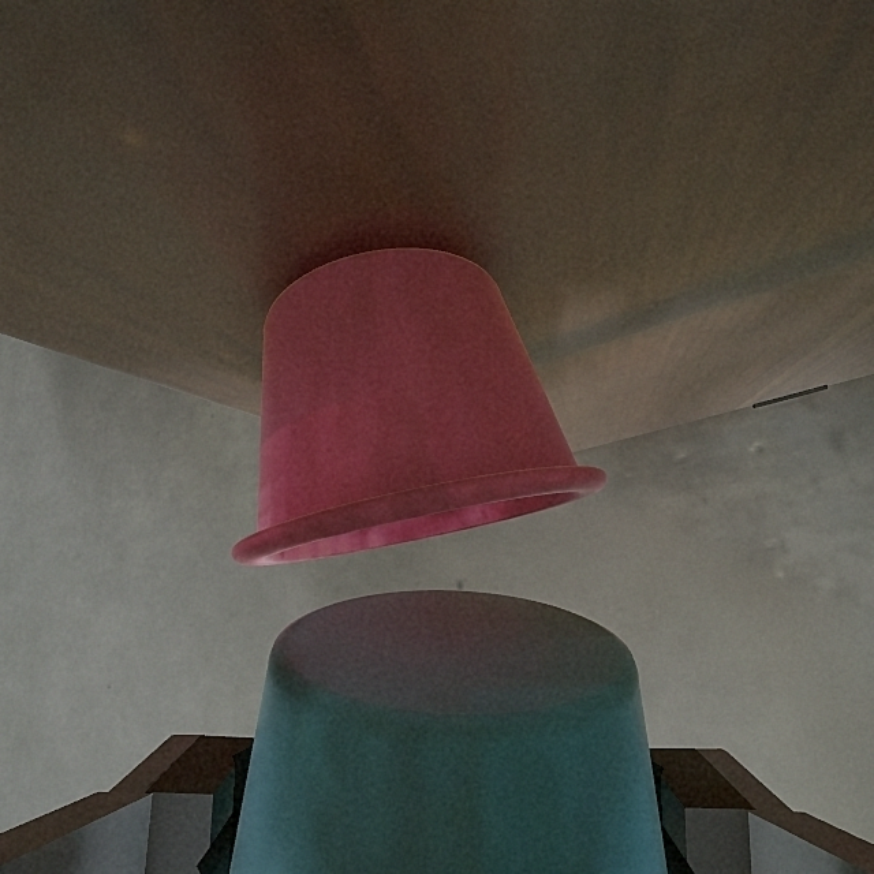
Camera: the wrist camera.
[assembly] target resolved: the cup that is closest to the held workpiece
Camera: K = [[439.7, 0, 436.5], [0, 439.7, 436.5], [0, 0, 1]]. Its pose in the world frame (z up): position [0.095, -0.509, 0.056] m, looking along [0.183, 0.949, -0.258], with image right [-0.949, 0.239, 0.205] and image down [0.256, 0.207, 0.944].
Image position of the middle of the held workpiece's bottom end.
[451, 630]
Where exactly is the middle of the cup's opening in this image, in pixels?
[427, 530]
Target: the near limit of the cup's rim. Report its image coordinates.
[423, 516]
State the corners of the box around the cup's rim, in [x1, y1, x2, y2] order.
[266, 492, 577, 562]
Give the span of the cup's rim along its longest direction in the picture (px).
319 px
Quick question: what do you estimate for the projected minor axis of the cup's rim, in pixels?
21 px
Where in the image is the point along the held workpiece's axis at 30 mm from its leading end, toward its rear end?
[447, 824]
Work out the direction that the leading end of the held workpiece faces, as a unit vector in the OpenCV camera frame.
[0.02, -1.00, 0.10]
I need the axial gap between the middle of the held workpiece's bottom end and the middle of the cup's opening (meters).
0.0175 m
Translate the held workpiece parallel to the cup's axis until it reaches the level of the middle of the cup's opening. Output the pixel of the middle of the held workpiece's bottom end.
[430, 525]
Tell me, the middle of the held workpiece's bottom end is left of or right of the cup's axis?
right
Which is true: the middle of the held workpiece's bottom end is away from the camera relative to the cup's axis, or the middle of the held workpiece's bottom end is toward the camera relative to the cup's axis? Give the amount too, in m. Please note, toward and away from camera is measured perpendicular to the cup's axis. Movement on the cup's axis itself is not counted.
Hard to tell from this view: probably between 0.0180 m toward and 0.0010 m away. I'd look again from closer, or from another side.
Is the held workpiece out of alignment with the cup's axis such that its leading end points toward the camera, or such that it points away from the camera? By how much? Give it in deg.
toward, 10°
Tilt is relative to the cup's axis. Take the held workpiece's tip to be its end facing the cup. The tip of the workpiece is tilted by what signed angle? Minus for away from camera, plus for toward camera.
+10°
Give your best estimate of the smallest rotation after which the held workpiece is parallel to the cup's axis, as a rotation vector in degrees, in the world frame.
[6, -15, 0]
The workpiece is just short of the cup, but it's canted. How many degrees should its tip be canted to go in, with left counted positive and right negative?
+13°
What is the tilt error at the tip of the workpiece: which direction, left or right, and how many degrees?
Right, 13°
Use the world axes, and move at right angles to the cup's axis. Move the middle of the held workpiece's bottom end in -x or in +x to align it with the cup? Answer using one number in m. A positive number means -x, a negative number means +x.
-0.0032
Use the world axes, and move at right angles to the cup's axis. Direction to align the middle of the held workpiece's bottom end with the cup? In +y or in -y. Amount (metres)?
+y, 0.0098 m
